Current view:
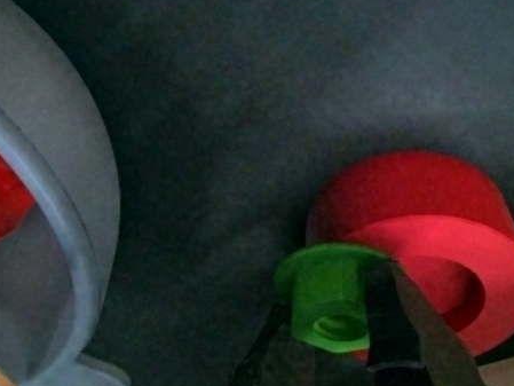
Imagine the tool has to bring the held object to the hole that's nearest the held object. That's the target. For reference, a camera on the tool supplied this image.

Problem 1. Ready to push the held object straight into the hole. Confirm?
Not yet. Swing the held object's tail end 2° right and 9° towards the camera, pivoting on its leading end. Move the held object 1.93 cm right and 1.40 cm away from the camera. Then guide it straight in.
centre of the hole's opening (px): (417, 301)
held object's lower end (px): (340, 280)
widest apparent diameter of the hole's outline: 134 px
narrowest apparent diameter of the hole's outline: 86 px
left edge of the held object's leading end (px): (275, 282)
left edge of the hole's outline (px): (351, 305)
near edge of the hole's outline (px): (415, 255)
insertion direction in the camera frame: [0.06, -0.55, 0.83]
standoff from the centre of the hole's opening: 0.29 cm
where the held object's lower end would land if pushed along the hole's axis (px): (340, 271)
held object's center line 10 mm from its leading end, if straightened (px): (341, 312)
